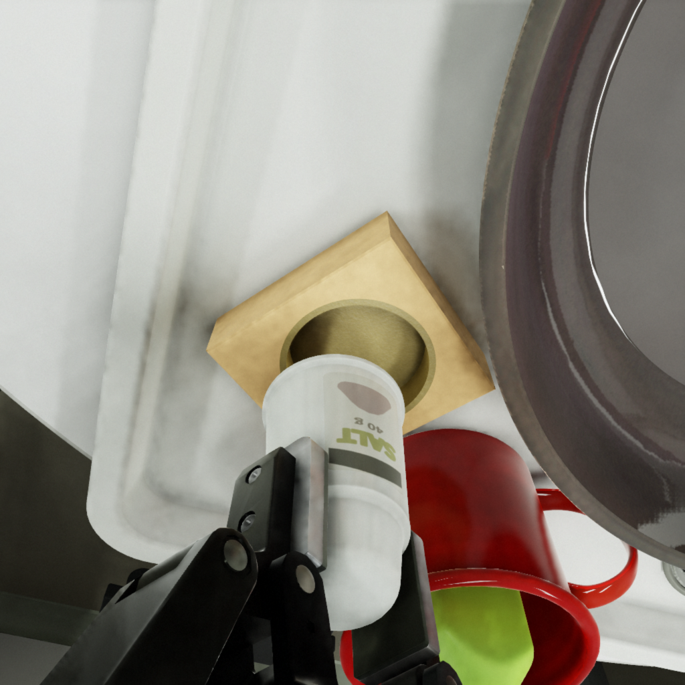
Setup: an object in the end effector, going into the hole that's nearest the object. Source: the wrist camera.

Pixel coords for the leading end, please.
(333,411)

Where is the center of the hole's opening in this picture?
(357,367)

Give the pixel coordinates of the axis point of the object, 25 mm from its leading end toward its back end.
(335,466)

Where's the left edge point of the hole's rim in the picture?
(286,366)

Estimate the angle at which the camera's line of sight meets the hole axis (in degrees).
35

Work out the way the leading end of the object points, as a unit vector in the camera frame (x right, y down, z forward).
[-0.03, -0.55, 0.84]

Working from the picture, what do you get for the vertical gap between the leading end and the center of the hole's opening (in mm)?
21.4

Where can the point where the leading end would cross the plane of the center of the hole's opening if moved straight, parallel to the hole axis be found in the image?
(334,373)

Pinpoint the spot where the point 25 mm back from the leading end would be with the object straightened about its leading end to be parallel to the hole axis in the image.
(331,465)

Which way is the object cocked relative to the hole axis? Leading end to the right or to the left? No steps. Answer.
left

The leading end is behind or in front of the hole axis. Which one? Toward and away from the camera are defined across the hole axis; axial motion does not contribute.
behind

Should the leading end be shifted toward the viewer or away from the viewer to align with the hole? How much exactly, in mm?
2.6 mm toward

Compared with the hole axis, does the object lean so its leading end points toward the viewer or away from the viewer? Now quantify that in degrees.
0°
